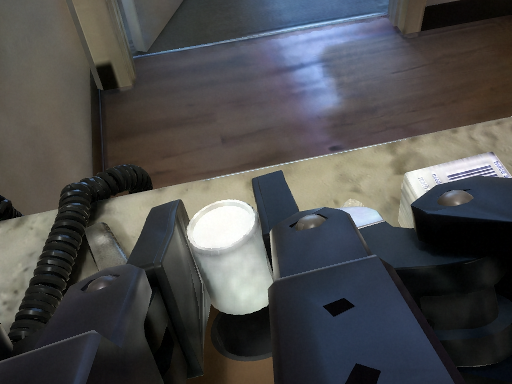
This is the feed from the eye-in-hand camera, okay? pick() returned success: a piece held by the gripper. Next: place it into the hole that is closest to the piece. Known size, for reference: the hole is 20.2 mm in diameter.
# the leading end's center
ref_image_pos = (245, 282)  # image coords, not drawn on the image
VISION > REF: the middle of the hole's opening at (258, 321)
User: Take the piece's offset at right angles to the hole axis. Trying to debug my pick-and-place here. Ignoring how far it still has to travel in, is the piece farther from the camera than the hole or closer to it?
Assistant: Farther

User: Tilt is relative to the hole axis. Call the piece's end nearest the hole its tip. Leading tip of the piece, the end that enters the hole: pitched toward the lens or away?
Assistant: Away

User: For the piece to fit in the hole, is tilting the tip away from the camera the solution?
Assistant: No
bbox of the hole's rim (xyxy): [216, 291, 302, 356]
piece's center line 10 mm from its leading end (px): (233, 254)
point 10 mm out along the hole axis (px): (246, 288)
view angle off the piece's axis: 41°
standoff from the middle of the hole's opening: 7.9 mm
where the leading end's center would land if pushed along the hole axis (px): (254, 308)
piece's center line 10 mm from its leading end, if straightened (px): (232, 248)
